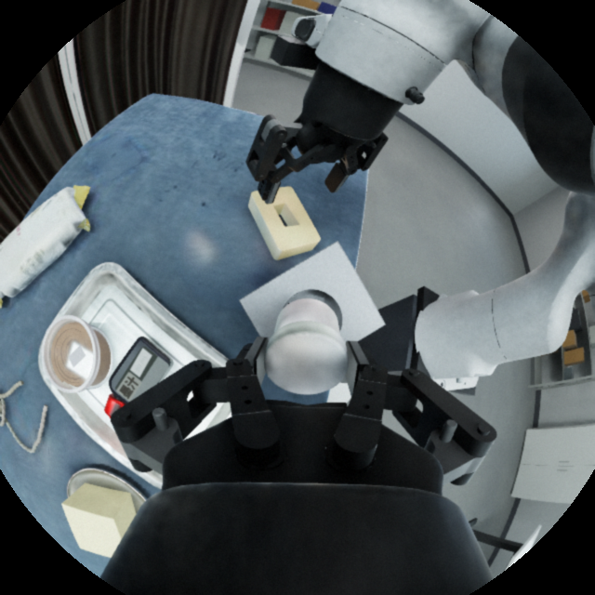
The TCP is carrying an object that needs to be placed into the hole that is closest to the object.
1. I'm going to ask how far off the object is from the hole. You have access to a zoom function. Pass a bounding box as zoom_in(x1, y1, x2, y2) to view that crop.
zoom_in(240, 260, 380, 400)
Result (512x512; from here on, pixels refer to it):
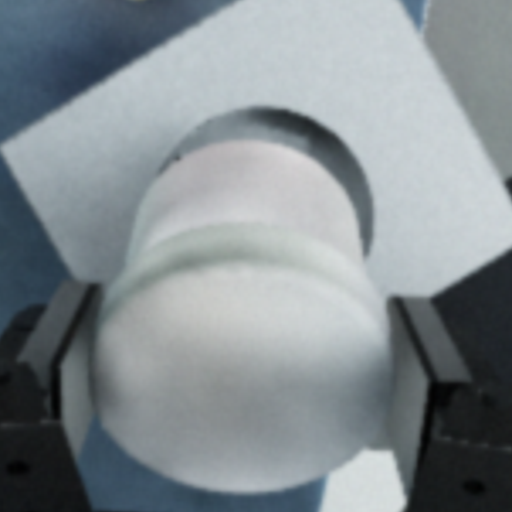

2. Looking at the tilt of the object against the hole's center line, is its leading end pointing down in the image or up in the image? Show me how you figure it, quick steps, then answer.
Leading end at (246, 235)
30 mm back along its center line: (243, 323)
If it were straight, that would be at (240, 260)
The difference has a component of 65.5 px down in the image
At about 5.39 px/mm, that's 65.5 / 5.39 = 12.2 mm
Its rear end leans asin(12.2 / 30) = 24° that way, so its leading end points up in the image
Answer: up

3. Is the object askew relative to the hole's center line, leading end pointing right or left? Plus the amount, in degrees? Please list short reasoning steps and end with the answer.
Leading end at (246, 235)
30 mm back along its center line: (243, 323)
If it were straight, that would be at (240, 260)
The difference has a component of 2.7 px right
At about 5.51 px/mm, that's 2.7 / 5.51 = 0.5 mm
Its rear end leans asin(0.5 / 30) = 1° that way, so its leading end points left
Answer: 1° left

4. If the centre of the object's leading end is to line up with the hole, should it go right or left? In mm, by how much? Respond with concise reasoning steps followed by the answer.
Leading end at (246, 235), hole at (261, 221)
Gap along the axis ≈ 17.1 mm
Pushed straight in, it lands at (248, 224)
Its miss has a component of 12.4 px left
Scale that way ≈ 4.29 px/mm
Offset = 12.4 / 4.29 = 2.9 mm
Answer: 2.9 mm right

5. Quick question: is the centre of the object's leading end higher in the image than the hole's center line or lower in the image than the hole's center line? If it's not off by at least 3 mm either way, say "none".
none
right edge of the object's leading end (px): (355, 235)
